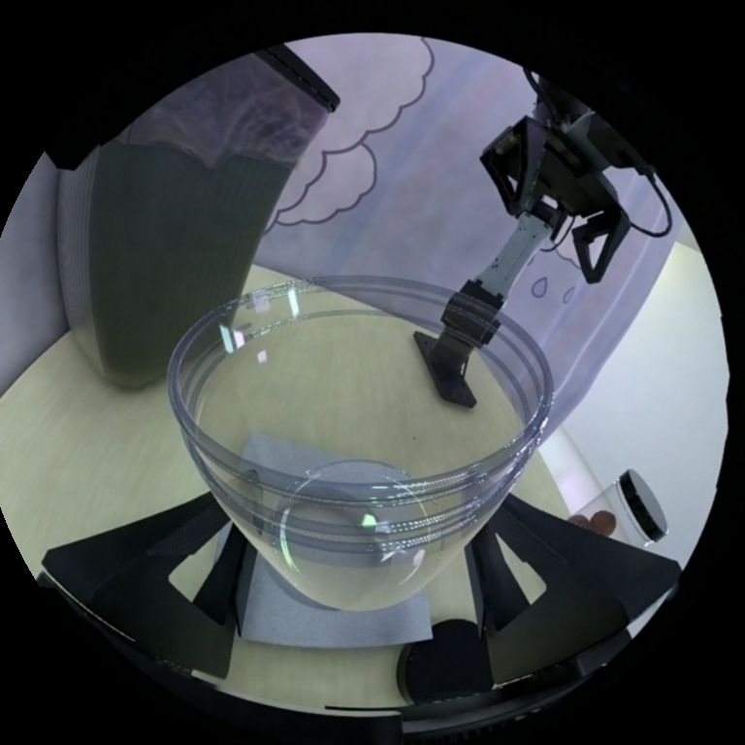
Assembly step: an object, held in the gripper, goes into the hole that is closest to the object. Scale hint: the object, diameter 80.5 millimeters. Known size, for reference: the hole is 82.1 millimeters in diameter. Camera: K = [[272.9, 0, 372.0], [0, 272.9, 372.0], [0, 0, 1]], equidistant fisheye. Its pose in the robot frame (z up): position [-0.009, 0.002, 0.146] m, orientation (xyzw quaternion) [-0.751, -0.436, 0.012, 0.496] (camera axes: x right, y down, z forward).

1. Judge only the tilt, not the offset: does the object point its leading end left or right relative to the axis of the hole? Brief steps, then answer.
Leading end at [358, 528]
50 mm back along its center line: [358, 468]
If it were straight, that would be at [414, 474]
The difference has a component of 52.7 px left
At about 2.83 px/mm, that's 52.7 / 2.83 = 18.6 mm
Its back end leans asin(18.6 / 50) = 22° that way, so its leading end points right
=> right
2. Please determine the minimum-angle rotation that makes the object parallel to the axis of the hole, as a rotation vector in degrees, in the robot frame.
[-16, 15, 0]
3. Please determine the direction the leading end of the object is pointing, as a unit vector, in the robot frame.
[0.25, 0.28, -0.93]
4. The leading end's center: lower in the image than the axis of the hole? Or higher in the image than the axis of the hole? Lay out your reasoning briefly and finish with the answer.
Leading end at [358, 528], hole at [329, 544]
Gap along the axis ≈ 42.6 mm
Pushed straight in, it lands at [330, 552]
Its miss has a component of 7.2 px down in the image
Scale that way ≈ 1.51 px/mm
Offset = 7.2 / 1.51 = 4.8 mm
=> lower
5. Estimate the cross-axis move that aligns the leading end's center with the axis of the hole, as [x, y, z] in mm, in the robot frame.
[-4.3, 2.4, 0.0]
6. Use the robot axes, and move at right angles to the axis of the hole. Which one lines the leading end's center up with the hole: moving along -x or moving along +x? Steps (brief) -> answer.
Move right ≈ -1.1 mm, along [0.68, 0.73, 0.00]
Move down in the image ≈ -4.8 mm, along [0.73, -0.68, 0.00]
x: -1.1 × 0.68 + -4.8 × 0.73 = -4.3 mm
=> -x
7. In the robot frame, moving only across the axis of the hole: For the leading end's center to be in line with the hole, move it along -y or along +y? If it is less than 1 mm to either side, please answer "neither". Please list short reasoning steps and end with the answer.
Move right ≈ -1.1 mm, along [0.68, 0.73, 0.00]
Move down in the image ≈ -4.8 mm, along [0.73, -0.68, 0.00]
y: -1.1 × 0.73 + -4.8 × -0.68 = 2.5 mm
=> +y
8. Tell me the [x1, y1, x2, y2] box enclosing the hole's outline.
[259, 486, 391, 610]
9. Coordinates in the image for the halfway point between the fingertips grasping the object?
[358, 490]
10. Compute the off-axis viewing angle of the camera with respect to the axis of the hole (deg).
25
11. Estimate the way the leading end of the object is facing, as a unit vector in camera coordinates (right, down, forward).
[-0.05, 0.83, 0.56]
